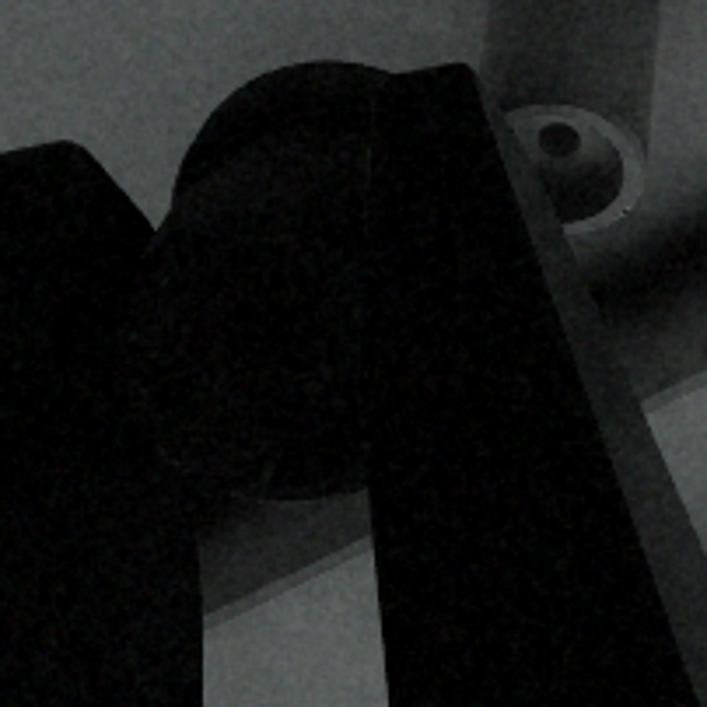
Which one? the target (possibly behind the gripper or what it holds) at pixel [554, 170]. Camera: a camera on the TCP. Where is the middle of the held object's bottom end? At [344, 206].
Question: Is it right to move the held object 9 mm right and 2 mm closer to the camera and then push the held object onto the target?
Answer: Not yet. Swing the held object's tail end 5.5° right and 13.9° farther from the camera, pivoting on its leading end. Then make that move, and push it straight on.
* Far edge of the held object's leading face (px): [318, 346]
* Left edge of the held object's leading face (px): [186, 172]
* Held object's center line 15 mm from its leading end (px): [270, 365]
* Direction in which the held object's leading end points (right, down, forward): [0.17, -0.37, 0.92]
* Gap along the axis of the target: 2 mm
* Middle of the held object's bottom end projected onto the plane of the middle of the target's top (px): [351, 172]
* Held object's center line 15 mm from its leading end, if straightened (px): [295, 441]
